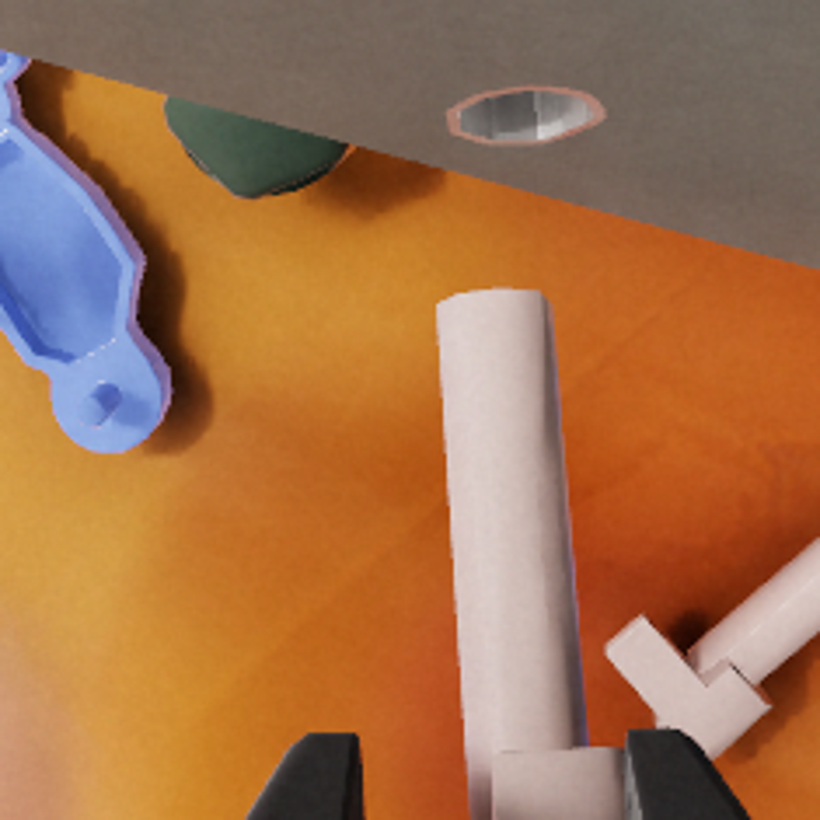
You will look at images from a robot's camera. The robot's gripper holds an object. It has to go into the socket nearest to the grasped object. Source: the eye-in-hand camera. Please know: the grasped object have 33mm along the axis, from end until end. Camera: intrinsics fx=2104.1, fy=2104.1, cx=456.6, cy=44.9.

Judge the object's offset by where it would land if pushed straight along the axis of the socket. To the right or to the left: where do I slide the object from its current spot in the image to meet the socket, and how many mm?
To the right, 2 mm

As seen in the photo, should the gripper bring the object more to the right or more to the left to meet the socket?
It should bring it more to the right.

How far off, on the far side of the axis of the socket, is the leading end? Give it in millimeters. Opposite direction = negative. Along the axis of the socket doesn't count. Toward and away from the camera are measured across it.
-4
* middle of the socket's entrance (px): (524, 117)
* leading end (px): (493, 304)
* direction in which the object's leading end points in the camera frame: [-0.06, -0.92, 0.39]
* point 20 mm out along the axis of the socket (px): (547, 457)

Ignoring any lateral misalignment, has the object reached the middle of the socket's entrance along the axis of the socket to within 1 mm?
no
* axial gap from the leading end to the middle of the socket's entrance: 12 mm
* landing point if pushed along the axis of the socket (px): (481, 97)
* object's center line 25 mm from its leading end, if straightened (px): (522, 788)
